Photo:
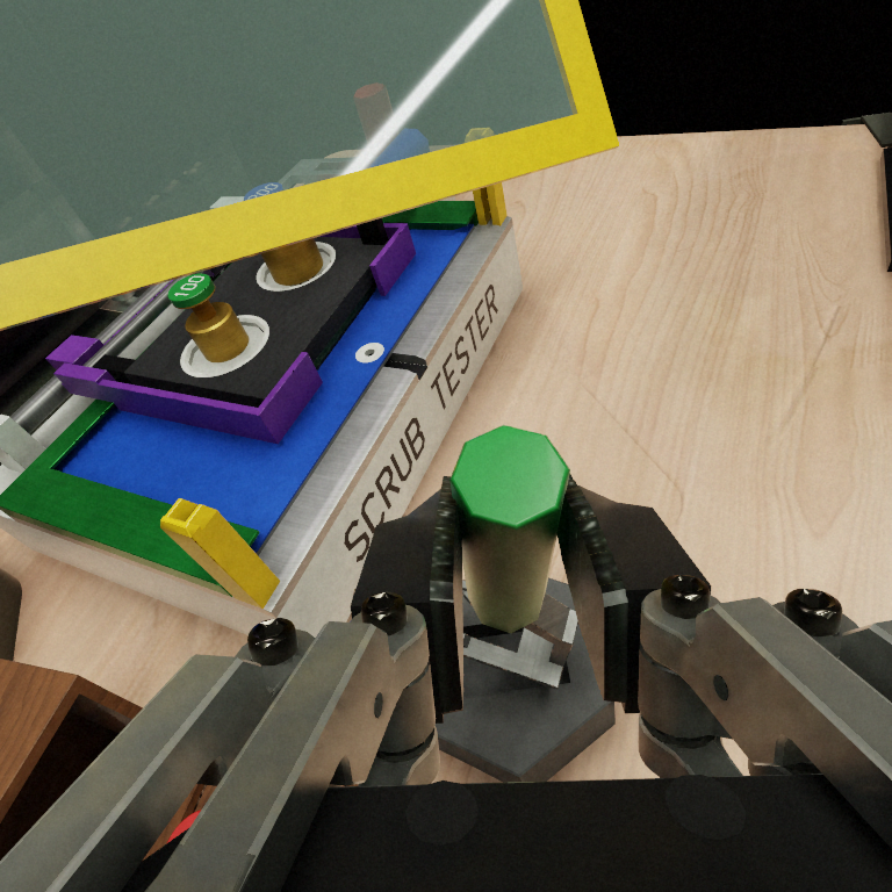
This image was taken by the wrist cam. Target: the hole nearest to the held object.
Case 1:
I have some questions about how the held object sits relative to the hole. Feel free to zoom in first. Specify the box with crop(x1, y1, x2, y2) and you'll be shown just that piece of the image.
crop(260, 300, 750, 790)
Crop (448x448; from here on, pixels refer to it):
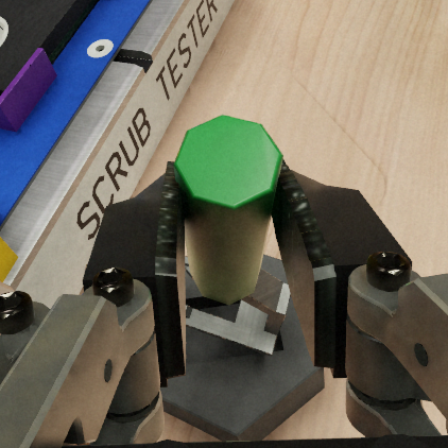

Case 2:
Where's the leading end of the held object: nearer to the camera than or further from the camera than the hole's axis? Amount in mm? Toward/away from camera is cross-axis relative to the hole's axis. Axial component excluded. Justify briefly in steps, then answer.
Bottom at (225, 305), hole at (223, 324)
Gap along the axis ≈ 18.0 mm
Pushed straight in, it lands at (232, 324)
Its miss has a component of 2.8 px nearer to the camera
Scale that way ≈ 2.46 px/mm
Offset = 2.8 / 2.46 = 1.1 mm
Answer: Nearer, 1.1 mm

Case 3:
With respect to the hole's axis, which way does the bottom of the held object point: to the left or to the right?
Left

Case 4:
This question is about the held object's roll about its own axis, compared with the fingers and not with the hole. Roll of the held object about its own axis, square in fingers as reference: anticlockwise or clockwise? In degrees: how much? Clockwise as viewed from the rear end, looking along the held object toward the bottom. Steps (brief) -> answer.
Across its bottom, its midline runs from (173, 288) to (279, 323)
Square in the fingers, that would run from (170, 308) to (280, 302)
So it's rolled about 21° clockwise
Answer: Clockwise, 21 deg

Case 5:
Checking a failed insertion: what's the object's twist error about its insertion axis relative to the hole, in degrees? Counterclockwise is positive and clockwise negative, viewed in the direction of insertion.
-24°

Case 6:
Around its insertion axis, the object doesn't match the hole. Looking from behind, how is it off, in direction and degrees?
Clockwise by 24°

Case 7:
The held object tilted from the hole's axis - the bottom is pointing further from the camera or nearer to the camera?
Further
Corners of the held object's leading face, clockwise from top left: (184, 259), (287, 292), (271, 356), (163, 319)
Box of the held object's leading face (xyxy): [163, 259, 287, 356]
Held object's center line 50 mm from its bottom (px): (227, 263)
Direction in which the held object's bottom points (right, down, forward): [0.08, 0.52, 0.85]
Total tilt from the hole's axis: 13 deg
